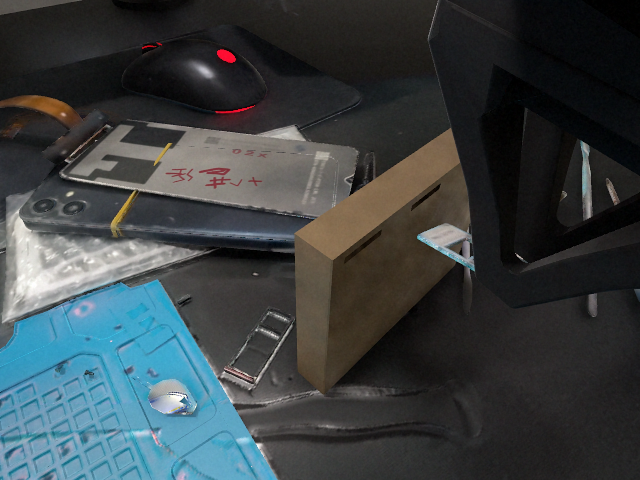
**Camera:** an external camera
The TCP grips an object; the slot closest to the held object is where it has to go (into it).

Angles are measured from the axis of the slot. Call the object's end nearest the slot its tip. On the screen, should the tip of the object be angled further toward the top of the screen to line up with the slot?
Yes
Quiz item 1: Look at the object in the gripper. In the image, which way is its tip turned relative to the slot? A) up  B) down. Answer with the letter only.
B
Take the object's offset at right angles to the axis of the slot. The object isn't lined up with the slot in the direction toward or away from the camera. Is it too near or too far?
Too far
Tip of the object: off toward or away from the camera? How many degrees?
Away, 14°
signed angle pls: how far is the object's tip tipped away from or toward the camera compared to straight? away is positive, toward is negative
+14°
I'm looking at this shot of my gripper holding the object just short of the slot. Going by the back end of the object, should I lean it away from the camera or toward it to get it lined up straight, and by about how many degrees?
Away from the camera, 14°
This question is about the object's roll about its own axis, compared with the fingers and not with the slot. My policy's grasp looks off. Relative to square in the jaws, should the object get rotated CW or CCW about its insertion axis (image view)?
CCW
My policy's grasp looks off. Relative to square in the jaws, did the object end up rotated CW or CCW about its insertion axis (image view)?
CW
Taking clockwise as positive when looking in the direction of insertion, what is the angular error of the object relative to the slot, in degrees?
10°
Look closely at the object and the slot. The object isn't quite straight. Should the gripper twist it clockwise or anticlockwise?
anticlockwise
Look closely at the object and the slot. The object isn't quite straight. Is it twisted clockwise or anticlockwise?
clockwise
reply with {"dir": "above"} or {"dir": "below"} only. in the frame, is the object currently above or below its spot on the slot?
{"dir": "below"}
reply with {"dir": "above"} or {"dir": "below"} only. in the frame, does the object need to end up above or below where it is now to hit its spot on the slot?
{"dir": "above"}
